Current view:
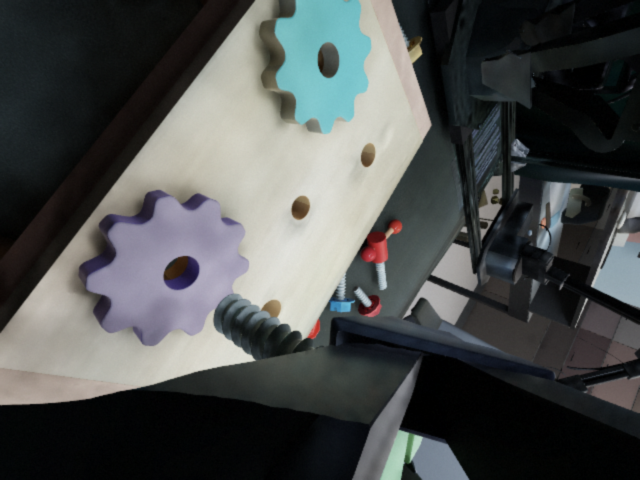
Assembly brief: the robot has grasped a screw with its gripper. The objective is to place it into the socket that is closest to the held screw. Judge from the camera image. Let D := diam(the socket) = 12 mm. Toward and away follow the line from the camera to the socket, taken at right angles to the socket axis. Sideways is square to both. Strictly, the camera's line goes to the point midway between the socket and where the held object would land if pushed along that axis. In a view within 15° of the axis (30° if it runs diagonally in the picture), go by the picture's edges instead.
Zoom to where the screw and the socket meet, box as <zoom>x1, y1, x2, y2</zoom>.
<zoom>140, 210, 320, 390</zoom>
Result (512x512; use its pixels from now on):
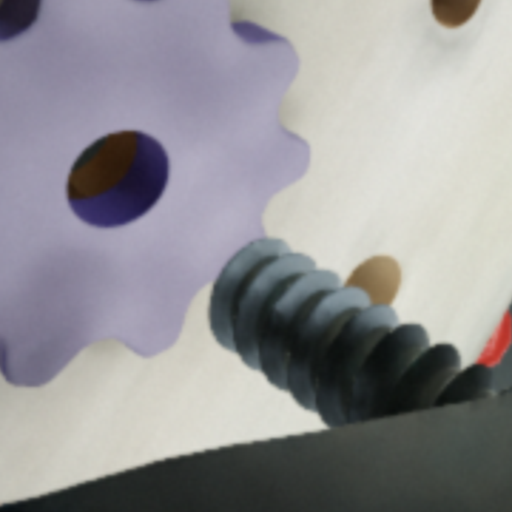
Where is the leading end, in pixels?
(247, 281)
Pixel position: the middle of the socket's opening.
(120, 179)
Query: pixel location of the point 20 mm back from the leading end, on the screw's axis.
(381, 371)
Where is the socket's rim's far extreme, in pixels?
(152, 207)
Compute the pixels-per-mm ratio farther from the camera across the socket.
7.3
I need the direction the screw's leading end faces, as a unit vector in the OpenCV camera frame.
[-0.76, -0.29, 0.58]
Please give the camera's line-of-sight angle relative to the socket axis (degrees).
34 deg
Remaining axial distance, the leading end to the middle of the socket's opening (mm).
24.4 mm
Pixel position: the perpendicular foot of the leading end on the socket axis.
(227, 269)
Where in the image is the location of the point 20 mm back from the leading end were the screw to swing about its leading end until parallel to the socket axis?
(365, 379)
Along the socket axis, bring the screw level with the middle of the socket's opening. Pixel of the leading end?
(140, 191)
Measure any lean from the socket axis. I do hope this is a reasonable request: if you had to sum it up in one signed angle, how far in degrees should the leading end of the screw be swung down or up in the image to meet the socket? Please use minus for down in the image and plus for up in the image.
+4°
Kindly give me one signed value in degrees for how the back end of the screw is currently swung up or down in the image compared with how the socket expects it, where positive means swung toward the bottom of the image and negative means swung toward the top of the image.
-4°
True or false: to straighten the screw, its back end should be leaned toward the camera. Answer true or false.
true
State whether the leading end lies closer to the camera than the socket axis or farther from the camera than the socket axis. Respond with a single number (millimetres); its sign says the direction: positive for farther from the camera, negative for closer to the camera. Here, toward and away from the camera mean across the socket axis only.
3.1
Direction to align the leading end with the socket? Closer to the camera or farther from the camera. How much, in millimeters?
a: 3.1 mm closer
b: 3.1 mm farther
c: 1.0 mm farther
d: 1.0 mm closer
a
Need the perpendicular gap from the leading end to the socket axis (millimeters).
3.2 mm
